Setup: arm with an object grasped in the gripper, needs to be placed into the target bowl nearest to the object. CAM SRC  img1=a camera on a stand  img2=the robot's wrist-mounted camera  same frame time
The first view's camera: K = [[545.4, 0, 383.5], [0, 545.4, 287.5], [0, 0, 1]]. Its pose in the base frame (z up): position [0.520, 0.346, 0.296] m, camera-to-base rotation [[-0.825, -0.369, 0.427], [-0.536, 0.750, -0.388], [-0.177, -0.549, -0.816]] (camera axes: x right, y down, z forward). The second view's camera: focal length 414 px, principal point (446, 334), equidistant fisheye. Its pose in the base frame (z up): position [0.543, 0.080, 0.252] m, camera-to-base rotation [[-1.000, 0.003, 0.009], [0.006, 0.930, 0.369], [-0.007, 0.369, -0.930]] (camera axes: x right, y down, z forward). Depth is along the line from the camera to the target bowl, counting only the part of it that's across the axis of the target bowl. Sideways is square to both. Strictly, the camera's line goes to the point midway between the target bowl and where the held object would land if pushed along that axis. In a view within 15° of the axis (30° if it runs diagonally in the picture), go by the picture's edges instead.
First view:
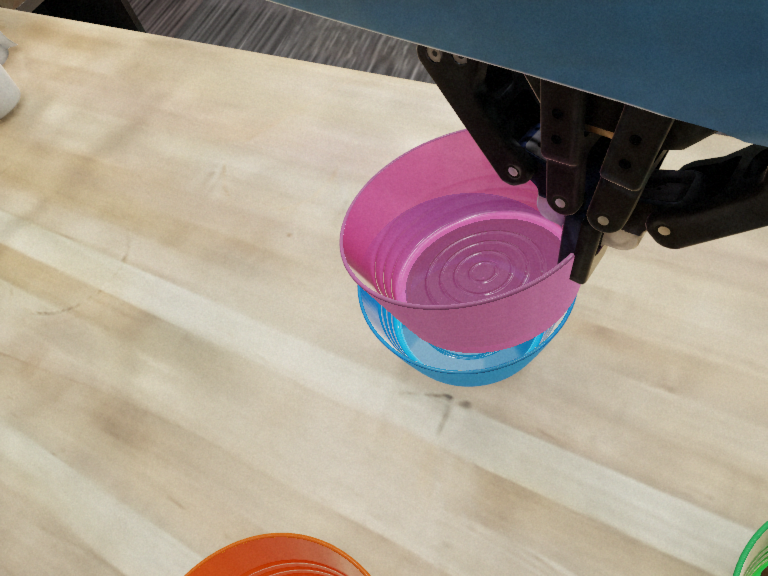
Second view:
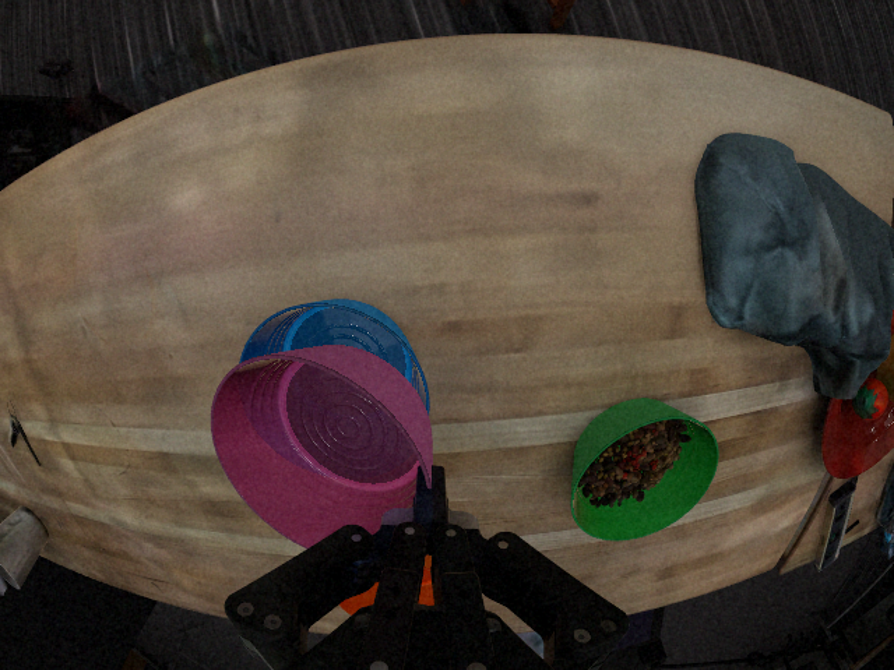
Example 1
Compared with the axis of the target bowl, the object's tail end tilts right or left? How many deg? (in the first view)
9° left
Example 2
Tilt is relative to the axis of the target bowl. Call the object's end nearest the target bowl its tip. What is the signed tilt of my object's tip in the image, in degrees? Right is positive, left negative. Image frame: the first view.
9°
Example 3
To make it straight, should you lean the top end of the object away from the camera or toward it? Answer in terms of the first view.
toward
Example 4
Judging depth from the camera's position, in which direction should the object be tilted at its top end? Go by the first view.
Toward the camera's position
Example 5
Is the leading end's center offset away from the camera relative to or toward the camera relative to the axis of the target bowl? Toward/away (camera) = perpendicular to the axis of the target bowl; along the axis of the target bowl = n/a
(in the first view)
toward
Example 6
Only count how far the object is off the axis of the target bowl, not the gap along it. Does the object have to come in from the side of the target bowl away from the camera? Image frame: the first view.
No
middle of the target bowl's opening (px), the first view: (464, 273)
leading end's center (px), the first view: (484, 277)
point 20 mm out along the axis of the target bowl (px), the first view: (462, 251)
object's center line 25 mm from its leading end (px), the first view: (474, 242)
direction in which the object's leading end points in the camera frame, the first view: [0.33, 0.64, 0.69]
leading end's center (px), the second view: (350, 423)
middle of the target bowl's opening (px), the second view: (329, 401)
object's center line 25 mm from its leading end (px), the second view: (330, 447)
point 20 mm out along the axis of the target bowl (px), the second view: (320, 419)
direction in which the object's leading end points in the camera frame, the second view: [0.22, -0.33, 0.92]
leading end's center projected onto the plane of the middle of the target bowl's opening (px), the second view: (355, 410)
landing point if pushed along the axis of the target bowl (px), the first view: (485, 291)
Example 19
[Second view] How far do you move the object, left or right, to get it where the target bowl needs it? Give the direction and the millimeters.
16.3 mm left
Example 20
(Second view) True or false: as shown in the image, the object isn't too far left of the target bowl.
True
